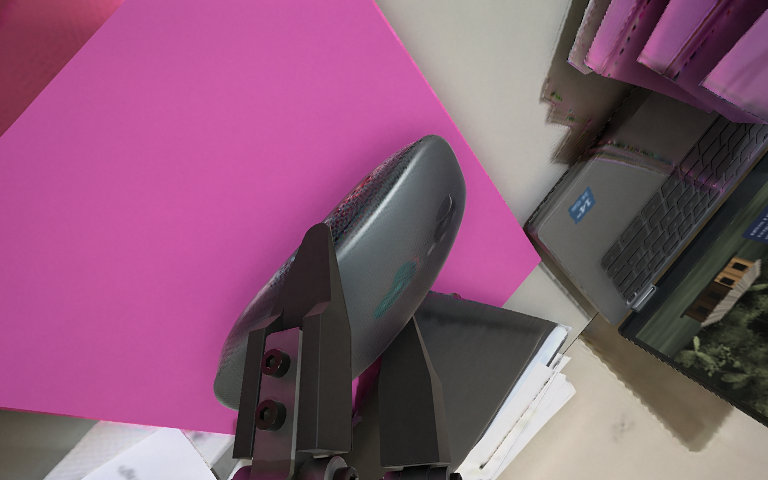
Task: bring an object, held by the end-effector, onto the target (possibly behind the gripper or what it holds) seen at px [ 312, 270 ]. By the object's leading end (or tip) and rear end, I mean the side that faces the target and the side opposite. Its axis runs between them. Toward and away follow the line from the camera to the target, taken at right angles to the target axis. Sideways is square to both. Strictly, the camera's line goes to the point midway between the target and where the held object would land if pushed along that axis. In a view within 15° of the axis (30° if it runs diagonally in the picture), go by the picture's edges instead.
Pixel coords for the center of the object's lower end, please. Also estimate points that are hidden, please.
(347, 267)

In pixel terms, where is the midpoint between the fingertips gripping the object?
(364, 262)

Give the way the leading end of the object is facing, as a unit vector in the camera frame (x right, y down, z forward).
[-0.62, -0.46, 0.63]

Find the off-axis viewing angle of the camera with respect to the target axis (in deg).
41°

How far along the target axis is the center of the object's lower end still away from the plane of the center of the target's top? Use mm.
8.8 mm

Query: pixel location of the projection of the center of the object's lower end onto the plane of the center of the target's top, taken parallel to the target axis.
(336, 255)

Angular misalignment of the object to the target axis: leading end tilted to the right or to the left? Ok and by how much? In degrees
left, 4°

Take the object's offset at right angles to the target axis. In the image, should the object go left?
Yes

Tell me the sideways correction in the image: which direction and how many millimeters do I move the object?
Left, 10.2 mm

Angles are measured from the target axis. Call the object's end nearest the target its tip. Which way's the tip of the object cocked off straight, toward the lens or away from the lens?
Toward

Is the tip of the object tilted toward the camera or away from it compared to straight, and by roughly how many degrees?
Toward the camera, 5°

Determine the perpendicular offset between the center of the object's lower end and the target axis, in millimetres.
10.4 mm
